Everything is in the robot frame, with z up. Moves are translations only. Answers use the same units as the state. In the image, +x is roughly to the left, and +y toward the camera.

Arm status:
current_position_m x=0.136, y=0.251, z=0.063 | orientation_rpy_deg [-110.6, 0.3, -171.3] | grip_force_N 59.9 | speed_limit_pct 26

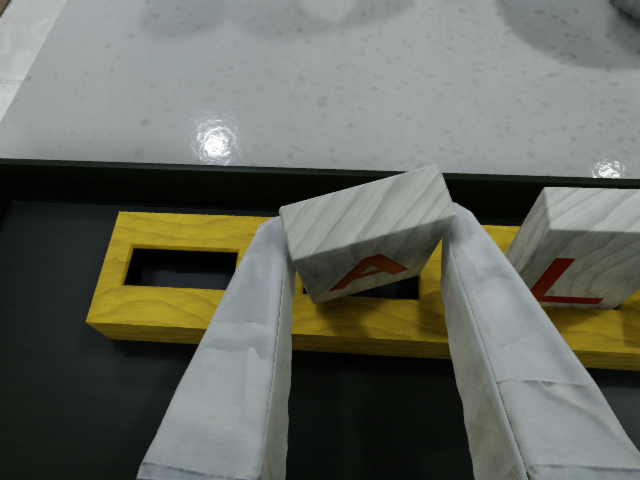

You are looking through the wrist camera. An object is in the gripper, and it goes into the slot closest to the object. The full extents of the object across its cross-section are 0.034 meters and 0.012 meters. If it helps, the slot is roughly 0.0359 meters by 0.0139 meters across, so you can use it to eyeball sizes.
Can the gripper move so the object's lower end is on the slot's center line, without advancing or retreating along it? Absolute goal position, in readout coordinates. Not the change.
x=0.136, y=0.251, z=0.063

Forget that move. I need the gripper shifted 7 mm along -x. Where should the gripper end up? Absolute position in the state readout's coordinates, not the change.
x=0.129, y=0.251, z=0.063
